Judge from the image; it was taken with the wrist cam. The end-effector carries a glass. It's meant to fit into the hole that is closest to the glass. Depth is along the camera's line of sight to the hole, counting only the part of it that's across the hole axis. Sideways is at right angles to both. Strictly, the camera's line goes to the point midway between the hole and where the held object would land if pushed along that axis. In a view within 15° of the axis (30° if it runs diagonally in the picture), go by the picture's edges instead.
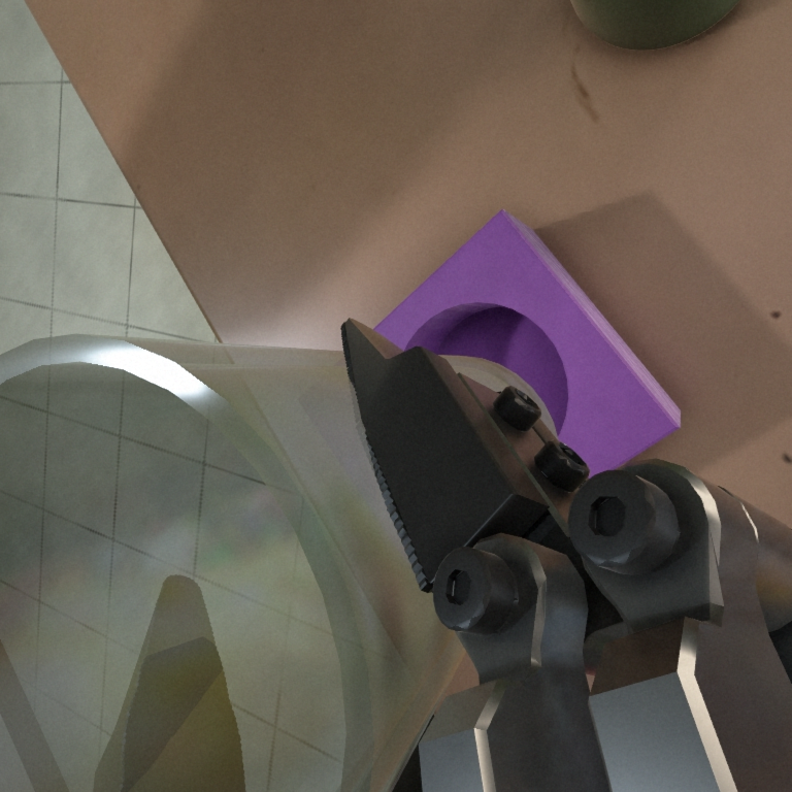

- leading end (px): (460, 452)
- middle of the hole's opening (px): (476, 393)
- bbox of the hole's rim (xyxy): [394, 302, 568, 481]
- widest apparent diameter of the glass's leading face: 196 px
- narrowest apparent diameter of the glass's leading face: 181 px
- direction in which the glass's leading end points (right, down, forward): [0.41, -0.08, 0.91]
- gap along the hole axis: 33.7 mm
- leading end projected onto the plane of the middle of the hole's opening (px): (491, 436)

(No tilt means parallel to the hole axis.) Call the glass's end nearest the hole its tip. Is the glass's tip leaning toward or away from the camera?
It's leaning away from the camera.

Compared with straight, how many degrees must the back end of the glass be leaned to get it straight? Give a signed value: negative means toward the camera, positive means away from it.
+2°
